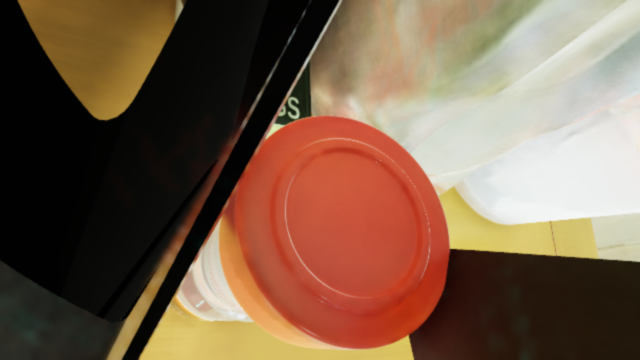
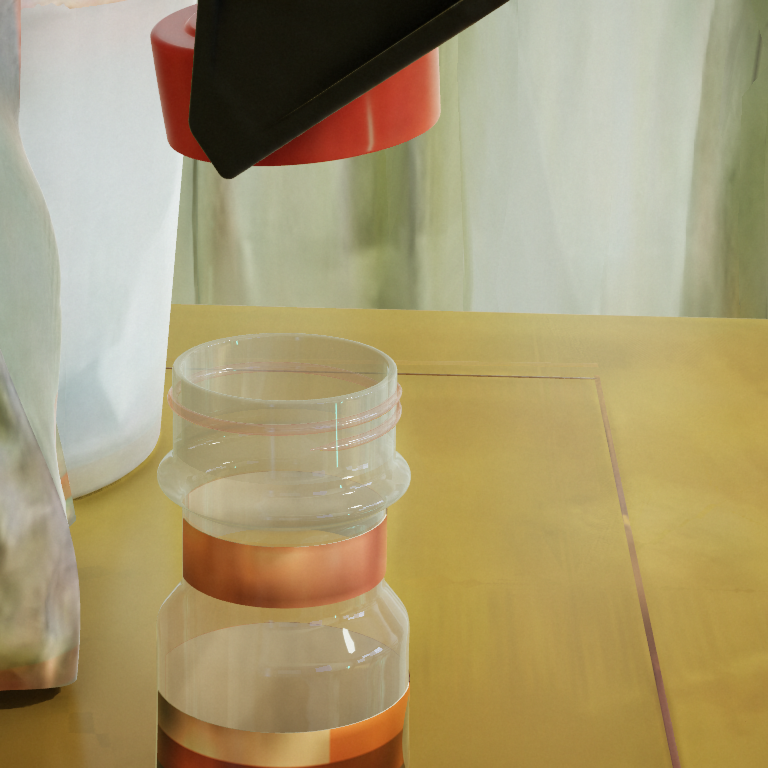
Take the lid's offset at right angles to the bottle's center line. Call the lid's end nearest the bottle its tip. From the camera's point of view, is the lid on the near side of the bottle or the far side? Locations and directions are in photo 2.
The near side.
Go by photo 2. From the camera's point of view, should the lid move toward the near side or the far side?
Toward the far side.
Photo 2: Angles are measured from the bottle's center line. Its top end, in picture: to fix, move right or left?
right
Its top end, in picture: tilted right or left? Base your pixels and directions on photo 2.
left
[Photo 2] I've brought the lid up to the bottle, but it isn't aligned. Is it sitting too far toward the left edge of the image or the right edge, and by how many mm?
The right edge, 3 mm
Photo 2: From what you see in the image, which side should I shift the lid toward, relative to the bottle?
The left
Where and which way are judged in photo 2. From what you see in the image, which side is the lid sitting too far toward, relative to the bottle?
The right
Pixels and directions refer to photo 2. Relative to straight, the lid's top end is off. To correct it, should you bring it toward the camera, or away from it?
away
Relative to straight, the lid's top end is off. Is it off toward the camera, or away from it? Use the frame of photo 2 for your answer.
toward
